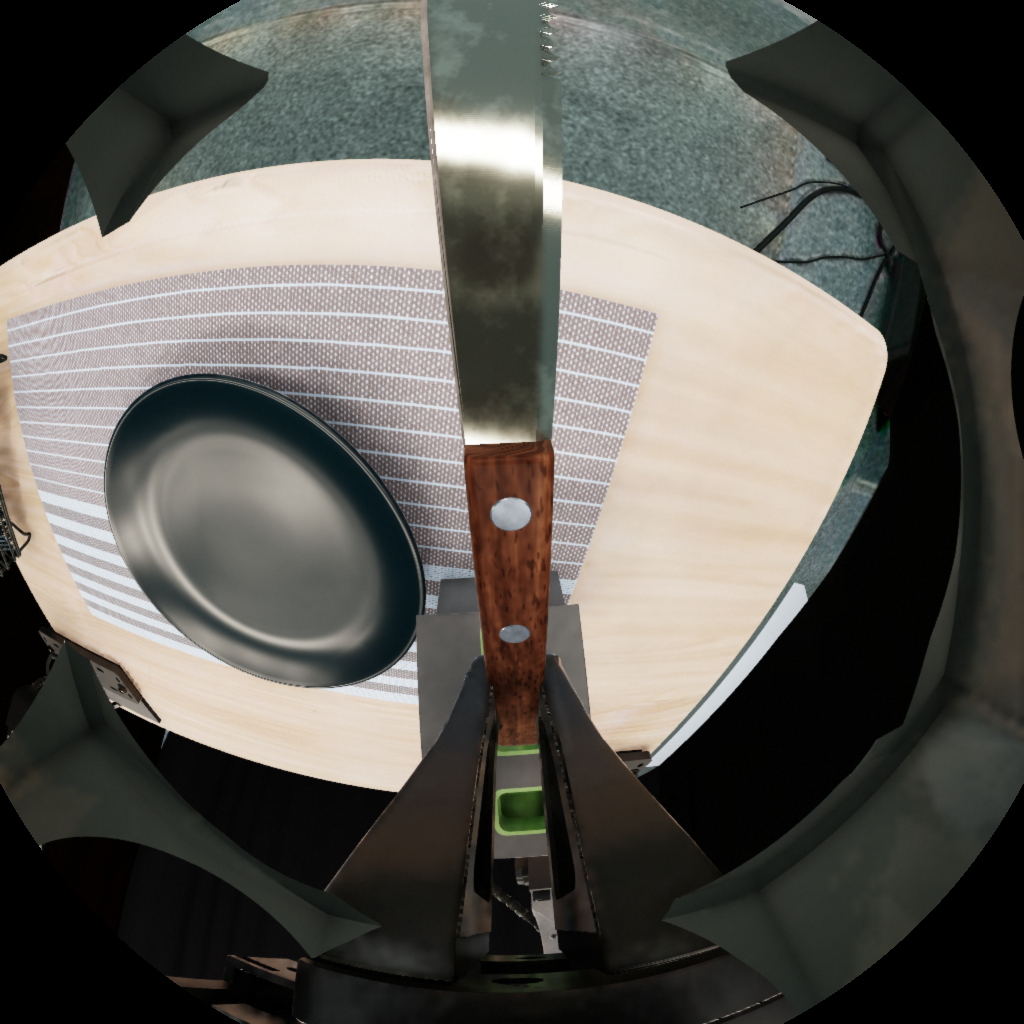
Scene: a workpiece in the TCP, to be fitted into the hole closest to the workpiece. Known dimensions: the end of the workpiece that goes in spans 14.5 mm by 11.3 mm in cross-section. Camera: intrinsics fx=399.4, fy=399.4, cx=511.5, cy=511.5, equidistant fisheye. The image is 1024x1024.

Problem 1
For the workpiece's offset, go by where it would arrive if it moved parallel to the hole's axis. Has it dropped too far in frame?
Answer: No
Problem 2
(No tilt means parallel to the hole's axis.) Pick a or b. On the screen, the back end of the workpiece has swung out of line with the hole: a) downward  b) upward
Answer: b
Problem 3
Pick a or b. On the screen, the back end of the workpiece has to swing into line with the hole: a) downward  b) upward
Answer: a
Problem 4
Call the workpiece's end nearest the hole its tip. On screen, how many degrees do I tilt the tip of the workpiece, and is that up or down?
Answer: 28°, up
